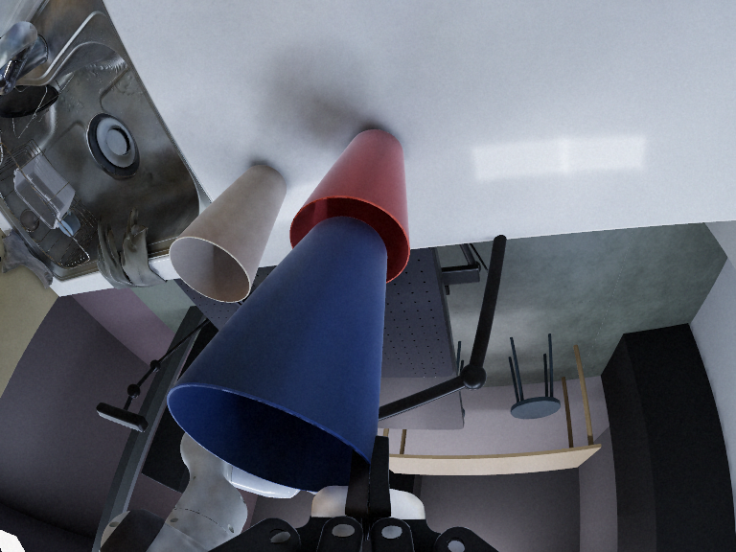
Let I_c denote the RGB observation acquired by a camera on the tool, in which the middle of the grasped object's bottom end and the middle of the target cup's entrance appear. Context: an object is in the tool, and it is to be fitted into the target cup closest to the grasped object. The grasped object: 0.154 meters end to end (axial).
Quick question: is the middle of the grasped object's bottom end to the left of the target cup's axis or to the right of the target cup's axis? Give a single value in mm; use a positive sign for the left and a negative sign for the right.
0.3

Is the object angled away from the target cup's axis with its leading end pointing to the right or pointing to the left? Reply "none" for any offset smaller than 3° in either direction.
Right

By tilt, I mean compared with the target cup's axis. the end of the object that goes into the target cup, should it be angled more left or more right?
left

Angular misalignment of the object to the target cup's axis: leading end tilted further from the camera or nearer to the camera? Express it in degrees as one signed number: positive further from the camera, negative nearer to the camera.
10.8

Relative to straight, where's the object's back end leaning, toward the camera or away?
It's leaning toward the camera.

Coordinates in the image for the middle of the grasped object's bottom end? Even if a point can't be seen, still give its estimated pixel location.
(346, 252)

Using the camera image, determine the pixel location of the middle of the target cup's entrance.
(348, 247)

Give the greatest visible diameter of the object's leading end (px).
81

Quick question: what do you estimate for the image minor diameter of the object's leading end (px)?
67

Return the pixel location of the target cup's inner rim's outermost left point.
(290, 230)

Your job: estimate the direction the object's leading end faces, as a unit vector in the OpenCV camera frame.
[0.17, -0.58, 0.80]

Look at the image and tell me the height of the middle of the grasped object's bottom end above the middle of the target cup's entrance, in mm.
5.8

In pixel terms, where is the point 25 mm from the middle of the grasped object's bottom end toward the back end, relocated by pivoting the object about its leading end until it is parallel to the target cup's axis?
(339, 277)

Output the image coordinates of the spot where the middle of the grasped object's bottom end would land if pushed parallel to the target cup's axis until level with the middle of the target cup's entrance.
(348, 246)
